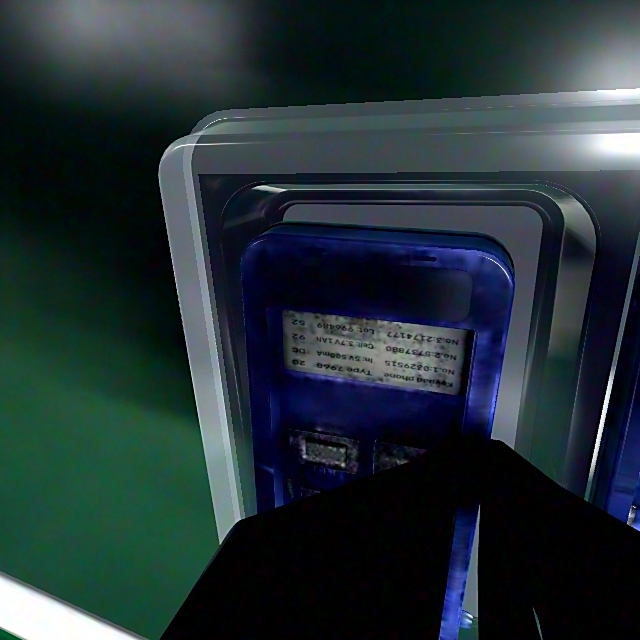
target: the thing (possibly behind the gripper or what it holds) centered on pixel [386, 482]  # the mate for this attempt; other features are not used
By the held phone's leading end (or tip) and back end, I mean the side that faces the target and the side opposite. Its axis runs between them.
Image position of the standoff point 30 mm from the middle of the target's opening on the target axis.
(361, 573)
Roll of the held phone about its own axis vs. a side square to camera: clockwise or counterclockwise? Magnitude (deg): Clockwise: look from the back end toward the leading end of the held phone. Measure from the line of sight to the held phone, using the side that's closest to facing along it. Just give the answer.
10 degrees counterclockwise
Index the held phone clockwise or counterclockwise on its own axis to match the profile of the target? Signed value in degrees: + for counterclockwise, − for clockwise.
3
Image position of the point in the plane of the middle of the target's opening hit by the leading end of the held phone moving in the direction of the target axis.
(377, 460)
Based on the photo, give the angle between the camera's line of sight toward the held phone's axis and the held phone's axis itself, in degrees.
41
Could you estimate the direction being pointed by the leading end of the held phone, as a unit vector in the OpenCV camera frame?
[0.28, -0.38, 0.88]
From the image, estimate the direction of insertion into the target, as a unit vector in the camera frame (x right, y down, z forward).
[0.30, -0.39, 0.87]
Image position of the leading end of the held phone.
(374, 468)
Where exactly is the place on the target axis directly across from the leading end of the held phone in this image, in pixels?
(384, 490)
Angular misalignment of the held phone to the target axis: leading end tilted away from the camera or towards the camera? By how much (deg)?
1 degree away
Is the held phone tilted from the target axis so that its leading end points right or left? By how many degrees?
1 degree left
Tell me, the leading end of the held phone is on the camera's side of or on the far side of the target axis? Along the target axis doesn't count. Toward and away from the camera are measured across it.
camera's side
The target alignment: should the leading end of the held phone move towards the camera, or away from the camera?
away
